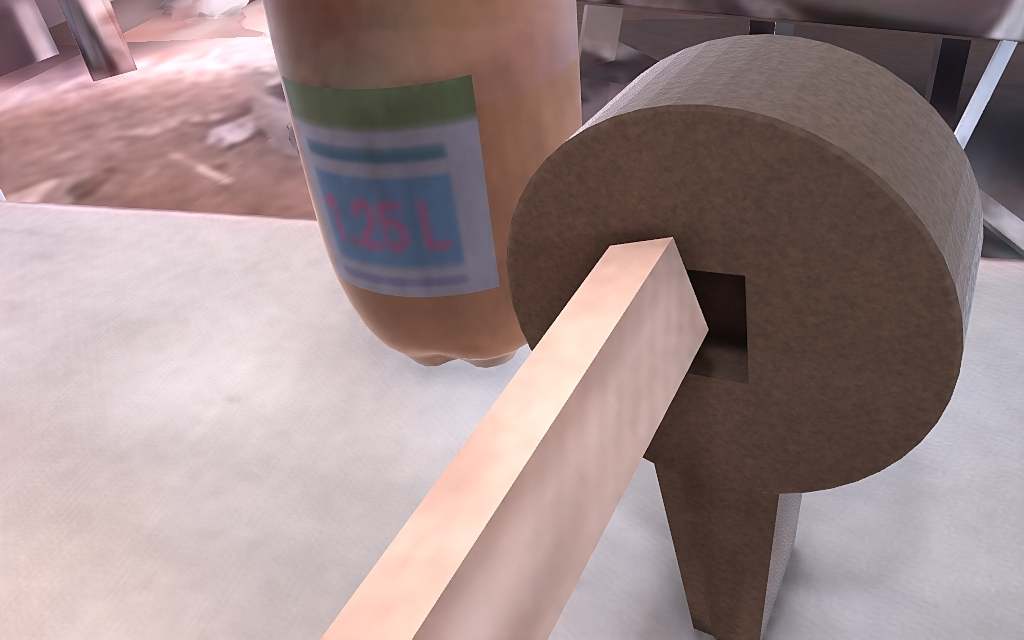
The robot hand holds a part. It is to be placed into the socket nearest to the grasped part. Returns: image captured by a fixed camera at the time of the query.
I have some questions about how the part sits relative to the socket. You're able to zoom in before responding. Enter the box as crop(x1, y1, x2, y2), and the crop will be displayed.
crop(380, 100, 920, 640)
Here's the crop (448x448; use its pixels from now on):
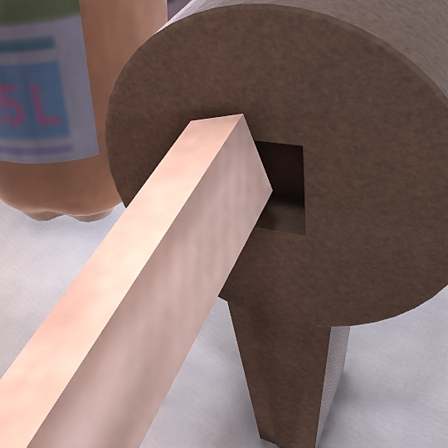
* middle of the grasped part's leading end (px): [231, 155]
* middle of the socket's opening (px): [267, 187]
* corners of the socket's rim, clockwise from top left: [227, 137], [302, 145], [305, 235], [236, 223]
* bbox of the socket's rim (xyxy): [227, 137, 305, 235]
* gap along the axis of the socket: 1.9 mm
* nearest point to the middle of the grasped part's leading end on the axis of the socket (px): [264, 192]
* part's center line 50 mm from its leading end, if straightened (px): [115, 322]
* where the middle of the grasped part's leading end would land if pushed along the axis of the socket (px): [235, 151]
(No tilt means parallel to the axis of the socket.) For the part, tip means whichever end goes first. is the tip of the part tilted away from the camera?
no
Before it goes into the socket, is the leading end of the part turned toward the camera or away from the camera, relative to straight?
toward
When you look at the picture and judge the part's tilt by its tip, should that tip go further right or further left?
The tip should go further right.
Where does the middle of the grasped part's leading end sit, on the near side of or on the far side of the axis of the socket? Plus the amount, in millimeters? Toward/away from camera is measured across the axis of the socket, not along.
near side, 3.8 mm
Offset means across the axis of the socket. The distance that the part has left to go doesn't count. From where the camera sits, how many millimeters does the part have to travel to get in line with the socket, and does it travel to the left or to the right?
9.7 mm, to the right
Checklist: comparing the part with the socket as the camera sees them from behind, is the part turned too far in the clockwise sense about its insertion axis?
No
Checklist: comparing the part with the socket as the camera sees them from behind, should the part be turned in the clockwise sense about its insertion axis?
Yes
